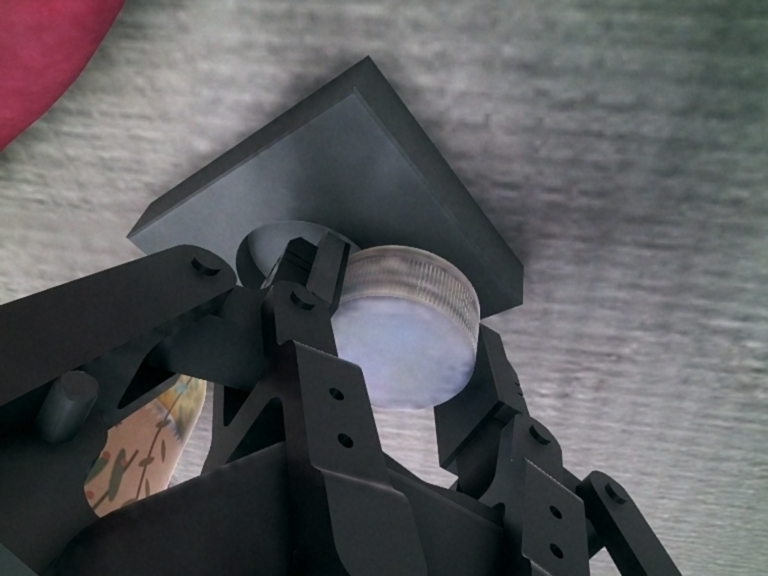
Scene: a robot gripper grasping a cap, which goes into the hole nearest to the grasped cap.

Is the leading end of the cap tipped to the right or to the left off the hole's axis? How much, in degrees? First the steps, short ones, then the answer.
Leading end at [400, 308]
10 mm back along its center line: [395, 335]
If it were straight, that would be at [394, 337]
The difference has a component of 0.0 px to the left
At about 4.11 px/mm, that's 0.0 / 4.11 = 0.0 mm
Its tail end leans asin(0.0 / 10) = 0° that way
Answer: 0°

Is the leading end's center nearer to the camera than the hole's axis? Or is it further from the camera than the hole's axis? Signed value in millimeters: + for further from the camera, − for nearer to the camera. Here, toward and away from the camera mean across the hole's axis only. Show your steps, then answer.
Leading end at [400, 308], hole at [306, 278]
Gap along the axis ≈ 12.0 mm
Pushed straight in, it lands at [407, 276]
Its miss has a component of 31.0 px nearer to the camera
Scale that way ≈ 2.61 px/mm
Offset = 31.0 / 2.61 = 11.9 mm
Answer: -11.9

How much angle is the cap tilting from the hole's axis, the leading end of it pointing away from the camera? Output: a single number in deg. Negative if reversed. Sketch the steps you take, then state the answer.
Leading end at [400, 308]
10 mm back along its center line: [395, 335]
If it were straight, that would be at [394, 337]
The difference has a component of 1.7 px nearer to the camera
At about 2.74 px/mm, that's 1.7 / 2.74 = 0.6 mm
Its tail end leans asin(0.6 / 10) = 3° that way, so its leading end points further from the camera
Answer: 3
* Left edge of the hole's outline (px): [235, 257]
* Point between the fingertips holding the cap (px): [393, 320]
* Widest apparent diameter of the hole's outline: 148 px
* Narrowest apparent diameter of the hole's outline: 102 px
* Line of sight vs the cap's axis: 43°
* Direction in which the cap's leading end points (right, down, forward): [0.15, -0.64, 0.75]
